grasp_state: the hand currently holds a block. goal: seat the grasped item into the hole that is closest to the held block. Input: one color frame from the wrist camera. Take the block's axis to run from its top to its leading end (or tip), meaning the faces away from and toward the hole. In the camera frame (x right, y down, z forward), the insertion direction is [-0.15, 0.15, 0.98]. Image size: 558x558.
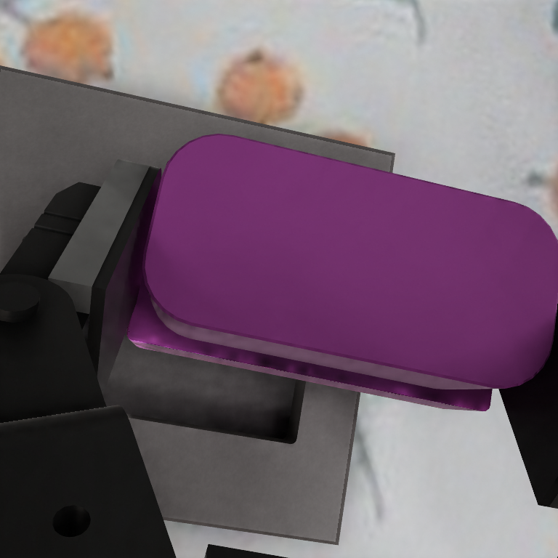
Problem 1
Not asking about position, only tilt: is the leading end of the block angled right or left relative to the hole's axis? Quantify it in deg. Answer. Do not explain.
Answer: right, 1°
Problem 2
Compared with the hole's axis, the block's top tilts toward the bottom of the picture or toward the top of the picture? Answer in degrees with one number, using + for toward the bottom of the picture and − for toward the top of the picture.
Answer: -1
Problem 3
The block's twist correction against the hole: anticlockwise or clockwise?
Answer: The twist correction is anticlockwise.
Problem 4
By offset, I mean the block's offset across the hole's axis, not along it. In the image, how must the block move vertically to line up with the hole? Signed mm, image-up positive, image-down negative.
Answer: -7.5 mm
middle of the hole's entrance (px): x=160, y=340
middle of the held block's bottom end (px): x=309, y=299
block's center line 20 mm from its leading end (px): x=330, y=284
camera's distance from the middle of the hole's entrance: 14.9 cm
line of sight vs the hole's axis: 3°
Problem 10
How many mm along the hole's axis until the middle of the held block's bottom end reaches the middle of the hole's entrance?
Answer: Unclear when looking along the axis: about 8 to 24 mm. A side view would settle it.
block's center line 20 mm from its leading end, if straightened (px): x=332, y=286
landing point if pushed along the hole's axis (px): x=294, y=308
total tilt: 2°
